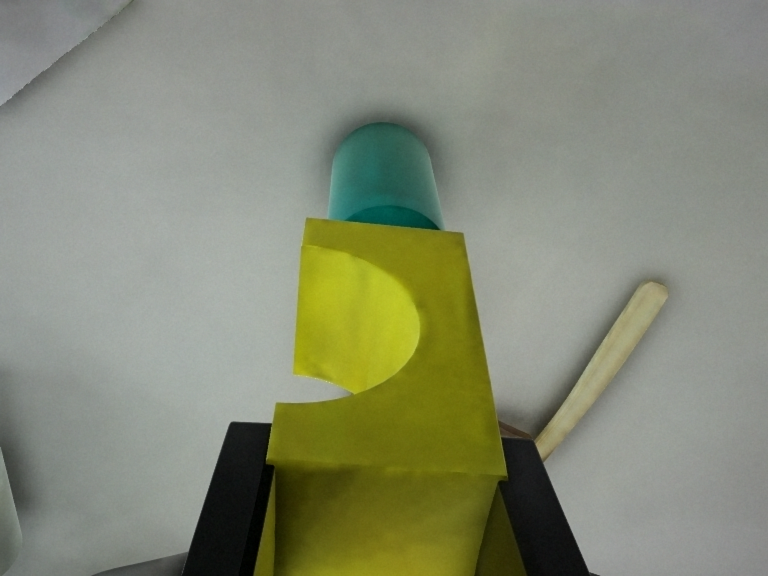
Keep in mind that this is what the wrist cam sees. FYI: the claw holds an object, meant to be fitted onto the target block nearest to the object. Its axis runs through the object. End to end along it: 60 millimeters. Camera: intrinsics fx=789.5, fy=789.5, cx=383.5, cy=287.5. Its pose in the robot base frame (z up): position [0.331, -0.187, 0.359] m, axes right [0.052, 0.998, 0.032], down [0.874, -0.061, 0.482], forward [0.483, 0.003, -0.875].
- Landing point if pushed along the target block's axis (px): [374, 242]
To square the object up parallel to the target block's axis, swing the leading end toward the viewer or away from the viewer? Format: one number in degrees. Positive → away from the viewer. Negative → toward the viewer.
4.5
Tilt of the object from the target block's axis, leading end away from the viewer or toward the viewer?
Toward
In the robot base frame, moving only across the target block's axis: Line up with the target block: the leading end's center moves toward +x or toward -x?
+x
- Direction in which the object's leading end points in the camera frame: [0.00, -0.55, 0.83]
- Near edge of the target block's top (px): [383, 205]
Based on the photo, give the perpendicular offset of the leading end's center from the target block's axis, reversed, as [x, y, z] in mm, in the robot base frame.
[5.8, 2.5, 0.0]
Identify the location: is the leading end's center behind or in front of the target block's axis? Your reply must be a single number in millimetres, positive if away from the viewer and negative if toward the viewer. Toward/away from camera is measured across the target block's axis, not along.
-5.8
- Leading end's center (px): [377, 290]
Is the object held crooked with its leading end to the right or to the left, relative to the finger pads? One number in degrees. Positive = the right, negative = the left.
0.7
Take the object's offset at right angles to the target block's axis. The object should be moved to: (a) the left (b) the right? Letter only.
b
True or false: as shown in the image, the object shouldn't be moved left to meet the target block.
True
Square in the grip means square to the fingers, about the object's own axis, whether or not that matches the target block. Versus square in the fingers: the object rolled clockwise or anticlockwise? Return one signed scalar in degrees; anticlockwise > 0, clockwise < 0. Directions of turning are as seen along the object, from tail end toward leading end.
-1.3
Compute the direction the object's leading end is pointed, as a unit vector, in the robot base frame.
[-0.08, 0.03, -1.00]
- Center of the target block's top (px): [387, 265]
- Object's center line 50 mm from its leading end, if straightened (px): [386, 465]
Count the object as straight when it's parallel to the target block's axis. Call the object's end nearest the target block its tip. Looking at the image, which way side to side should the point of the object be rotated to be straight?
Left
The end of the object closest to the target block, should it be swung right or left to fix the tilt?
It should be swung left.
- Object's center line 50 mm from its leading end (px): [376, 487]
